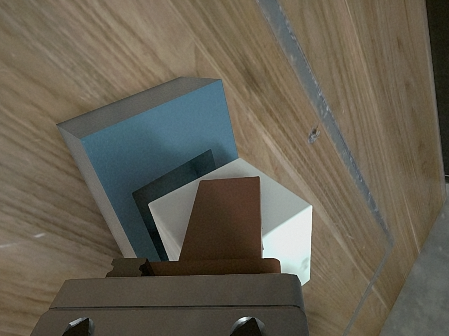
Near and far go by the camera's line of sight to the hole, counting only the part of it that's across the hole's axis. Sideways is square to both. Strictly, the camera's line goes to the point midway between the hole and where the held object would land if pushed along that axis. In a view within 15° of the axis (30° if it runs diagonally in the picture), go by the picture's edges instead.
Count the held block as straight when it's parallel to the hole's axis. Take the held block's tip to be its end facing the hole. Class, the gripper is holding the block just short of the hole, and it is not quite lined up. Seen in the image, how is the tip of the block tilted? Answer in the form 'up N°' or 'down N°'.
up 11°

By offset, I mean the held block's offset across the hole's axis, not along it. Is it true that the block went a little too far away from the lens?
No

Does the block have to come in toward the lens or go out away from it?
out

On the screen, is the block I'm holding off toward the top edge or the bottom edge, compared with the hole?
top

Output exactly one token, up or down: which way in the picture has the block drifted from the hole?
up

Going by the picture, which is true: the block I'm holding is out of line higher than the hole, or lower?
higher
